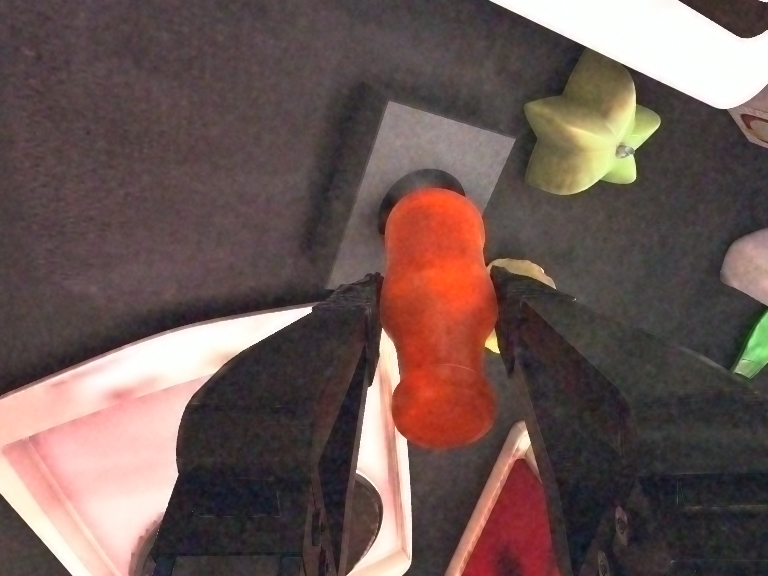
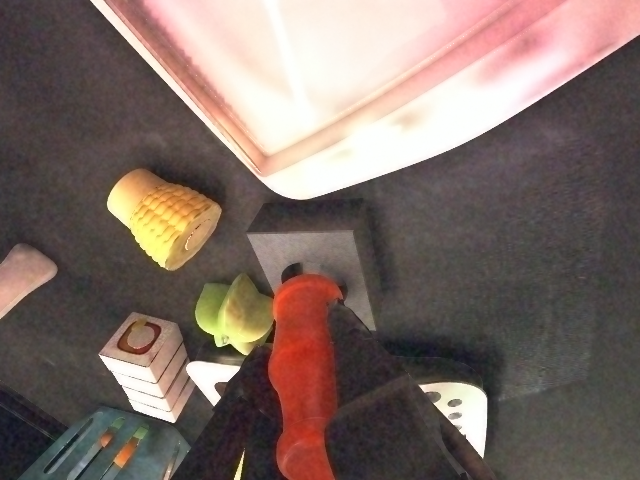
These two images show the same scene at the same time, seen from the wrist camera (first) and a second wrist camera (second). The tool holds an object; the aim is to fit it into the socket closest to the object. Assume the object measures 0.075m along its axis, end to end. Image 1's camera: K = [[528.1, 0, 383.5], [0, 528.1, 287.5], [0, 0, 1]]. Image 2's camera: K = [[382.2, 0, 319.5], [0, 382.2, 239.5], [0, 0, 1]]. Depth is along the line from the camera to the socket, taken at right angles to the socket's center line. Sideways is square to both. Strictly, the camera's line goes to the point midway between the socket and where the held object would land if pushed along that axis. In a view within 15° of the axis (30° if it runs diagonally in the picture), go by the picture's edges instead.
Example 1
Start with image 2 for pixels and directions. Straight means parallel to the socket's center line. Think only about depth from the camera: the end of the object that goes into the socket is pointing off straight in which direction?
Away from the camera
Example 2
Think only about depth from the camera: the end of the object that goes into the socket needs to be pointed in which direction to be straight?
Toward the camera
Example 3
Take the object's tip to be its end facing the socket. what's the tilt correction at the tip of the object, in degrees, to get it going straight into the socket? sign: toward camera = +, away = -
+20°
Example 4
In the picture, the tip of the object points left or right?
left
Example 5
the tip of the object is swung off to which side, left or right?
left
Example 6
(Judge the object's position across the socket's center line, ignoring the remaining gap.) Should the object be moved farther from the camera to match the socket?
Yes
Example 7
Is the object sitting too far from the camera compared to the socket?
No
